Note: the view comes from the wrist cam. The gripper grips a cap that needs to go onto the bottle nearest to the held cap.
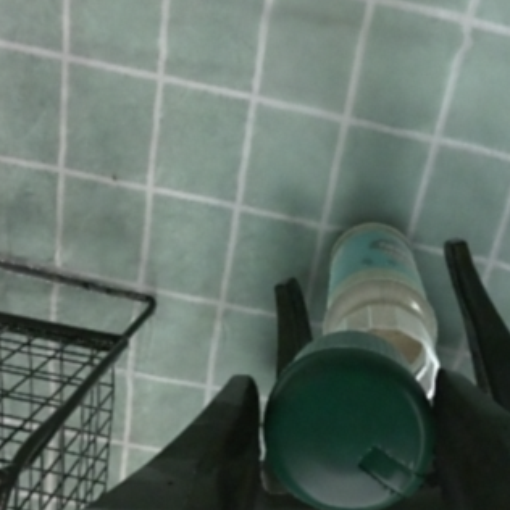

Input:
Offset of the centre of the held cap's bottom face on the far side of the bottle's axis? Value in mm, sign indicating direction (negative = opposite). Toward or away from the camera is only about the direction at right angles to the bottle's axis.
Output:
-3.0
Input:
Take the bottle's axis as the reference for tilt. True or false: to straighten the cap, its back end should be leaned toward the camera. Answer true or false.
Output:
false
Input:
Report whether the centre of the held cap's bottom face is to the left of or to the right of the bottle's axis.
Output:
Left
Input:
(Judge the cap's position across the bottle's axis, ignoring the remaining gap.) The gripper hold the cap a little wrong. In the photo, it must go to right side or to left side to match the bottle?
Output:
Right side
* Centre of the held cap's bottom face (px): [350, 393]
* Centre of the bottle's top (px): [382, 375]
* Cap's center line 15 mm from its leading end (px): [350, 421]
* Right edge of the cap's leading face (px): [417, 391]
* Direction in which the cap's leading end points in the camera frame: [0.03, -0.15, 0.99]
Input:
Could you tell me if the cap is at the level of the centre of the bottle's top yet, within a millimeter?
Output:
No
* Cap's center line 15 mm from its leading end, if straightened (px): [350, 431]
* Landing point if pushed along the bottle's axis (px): [350, 367]
